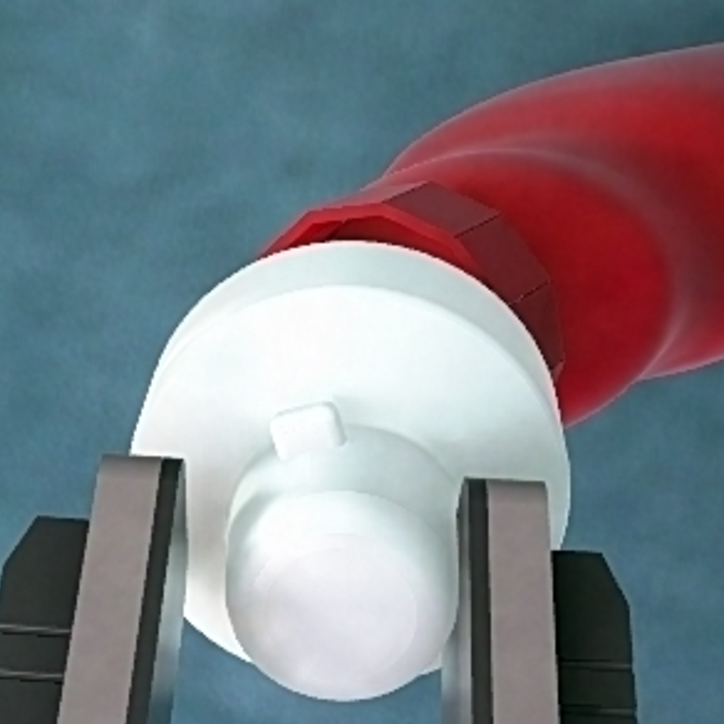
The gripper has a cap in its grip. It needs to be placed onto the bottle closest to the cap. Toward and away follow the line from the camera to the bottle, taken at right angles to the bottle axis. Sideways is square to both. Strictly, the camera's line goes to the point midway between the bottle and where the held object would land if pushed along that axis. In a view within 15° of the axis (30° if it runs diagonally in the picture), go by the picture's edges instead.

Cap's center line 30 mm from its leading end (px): (342, 579)
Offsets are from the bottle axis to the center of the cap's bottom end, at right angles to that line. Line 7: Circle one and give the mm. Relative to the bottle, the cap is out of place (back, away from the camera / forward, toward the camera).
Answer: Forward, toward the camera, 5.9 mm
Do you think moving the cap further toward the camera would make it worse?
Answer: Yes
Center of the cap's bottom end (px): (352, 436)
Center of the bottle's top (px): (372, 360)
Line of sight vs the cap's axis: 24°
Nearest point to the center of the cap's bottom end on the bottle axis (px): (282, 415)
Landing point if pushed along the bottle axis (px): (437, 379)
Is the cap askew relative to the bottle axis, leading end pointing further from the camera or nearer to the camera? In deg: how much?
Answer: Further, 18°
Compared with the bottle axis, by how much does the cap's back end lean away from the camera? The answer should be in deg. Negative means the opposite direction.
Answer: -18
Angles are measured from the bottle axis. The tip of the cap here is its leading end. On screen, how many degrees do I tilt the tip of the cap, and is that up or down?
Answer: 19°, down
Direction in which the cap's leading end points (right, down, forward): [0.03, -0.42, 0.91]
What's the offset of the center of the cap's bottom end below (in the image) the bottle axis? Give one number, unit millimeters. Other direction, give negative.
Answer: 5.7
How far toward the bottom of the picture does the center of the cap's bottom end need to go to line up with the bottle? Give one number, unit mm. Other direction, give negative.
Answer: -5.7
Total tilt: 26°
